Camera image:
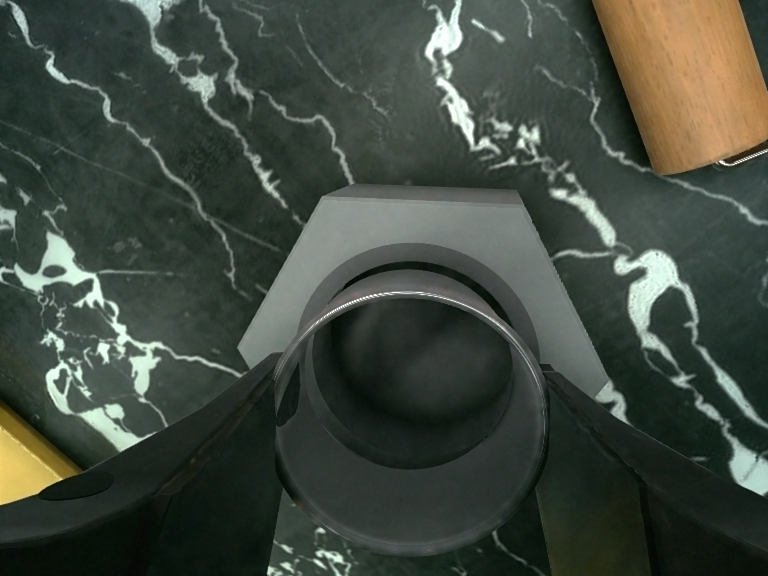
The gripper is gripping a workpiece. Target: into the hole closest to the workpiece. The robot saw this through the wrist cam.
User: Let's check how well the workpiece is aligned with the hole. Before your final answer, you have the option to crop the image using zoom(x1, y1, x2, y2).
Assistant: zoom(280, 180, 620, 520)
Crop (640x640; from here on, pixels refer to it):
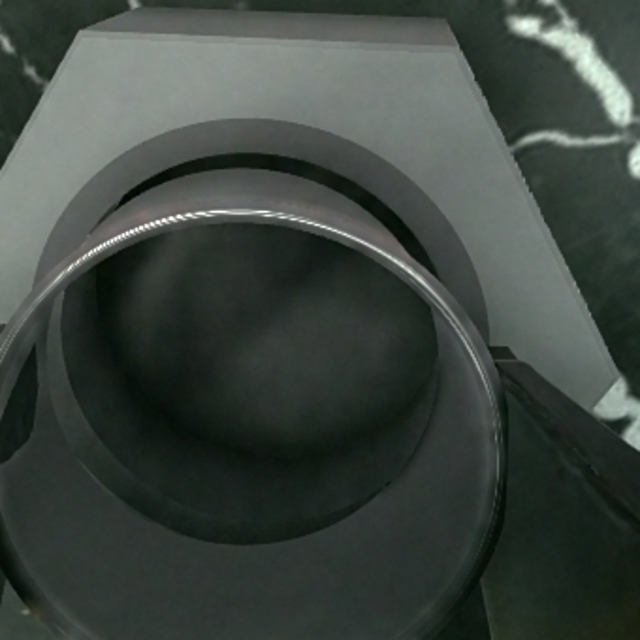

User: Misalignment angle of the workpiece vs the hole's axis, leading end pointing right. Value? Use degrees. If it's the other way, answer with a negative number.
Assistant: -6

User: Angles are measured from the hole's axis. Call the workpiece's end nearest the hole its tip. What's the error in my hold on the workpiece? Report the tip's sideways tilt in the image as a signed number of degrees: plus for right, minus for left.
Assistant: -6°

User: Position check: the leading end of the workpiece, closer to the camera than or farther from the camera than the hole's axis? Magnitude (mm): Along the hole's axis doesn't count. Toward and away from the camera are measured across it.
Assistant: Closer, 0.2 mm

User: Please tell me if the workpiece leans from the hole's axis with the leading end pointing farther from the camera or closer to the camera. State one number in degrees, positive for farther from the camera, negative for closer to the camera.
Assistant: +6
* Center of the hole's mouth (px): [251, 345]
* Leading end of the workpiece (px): [240, 364]
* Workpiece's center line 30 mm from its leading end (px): [239, 451]
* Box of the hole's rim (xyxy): [60, 152, 453, 521]
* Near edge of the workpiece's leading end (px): [300, 176]
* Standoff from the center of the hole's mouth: 7.9 mm
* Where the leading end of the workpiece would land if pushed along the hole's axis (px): [247, 343]
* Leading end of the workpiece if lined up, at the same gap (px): [244, 367]
